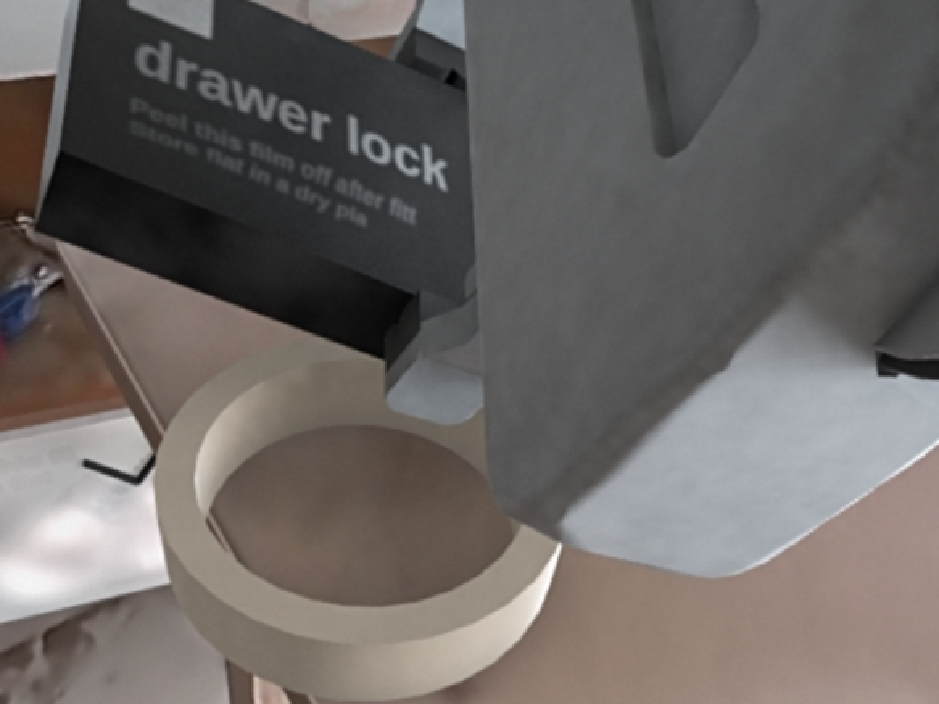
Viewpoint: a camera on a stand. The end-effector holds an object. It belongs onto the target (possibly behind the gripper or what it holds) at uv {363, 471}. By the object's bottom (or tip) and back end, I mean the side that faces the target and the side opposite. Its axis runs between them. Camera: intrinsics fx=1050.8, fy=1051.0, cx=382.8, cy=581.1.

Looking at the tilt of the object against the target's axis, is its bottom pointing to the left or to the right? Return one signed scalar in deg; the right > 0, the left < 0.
-25
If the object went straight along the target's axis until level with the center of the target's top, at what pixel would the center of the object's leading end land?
[392, 384]
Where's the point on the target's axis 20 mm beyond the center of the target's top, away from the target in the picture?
[367, 405]
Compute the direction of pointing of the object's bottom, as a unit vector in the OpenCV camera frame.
[-0.46, 0.39, 0.79]
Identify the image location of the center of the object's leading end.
[402, 260]
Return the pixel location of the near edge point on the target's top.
[350, 645]
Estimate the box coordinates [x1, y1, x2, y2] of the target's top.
[153, 334, 568, 644]
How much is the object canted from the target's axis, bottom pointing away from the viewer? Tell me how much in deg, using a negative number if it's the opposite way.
9
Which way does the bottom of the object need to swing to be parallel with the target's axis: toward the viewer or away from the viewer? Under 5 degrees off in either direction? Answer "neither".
toward
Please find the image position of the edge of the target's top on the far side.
[374, 335]
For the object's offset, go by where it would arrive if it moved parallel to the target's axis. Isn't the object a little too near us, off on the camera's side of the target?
No
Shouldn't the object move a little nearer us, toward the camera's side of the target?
Yes
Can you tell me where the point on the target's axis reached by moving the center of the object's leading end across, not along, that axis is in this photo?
[370, 348]
